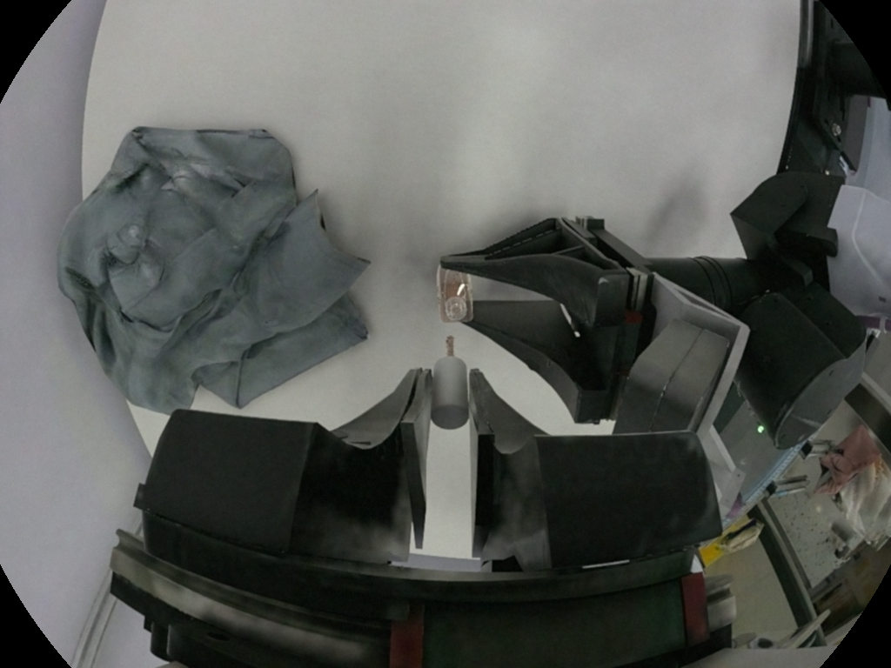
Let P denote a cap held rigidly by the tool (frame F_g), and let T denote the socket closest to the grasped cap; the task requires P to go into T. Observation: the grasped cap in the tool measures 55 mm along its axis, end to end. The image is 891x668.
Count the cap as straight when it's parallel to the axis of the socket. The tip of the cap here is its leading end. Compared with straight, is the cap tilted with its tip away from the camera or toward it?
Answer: It's tilted with its tip toward the camera.

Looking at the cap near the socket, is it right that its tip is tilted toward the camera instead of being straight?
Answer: Yes

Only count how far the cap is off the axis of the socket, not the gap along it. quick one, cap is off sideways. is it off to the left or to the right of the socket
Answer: to the left

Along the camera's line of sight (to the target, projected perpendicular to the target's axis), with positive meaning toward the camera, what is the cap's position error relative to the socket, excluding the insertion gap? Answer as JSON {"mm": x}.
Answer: {"mm": -4.0}
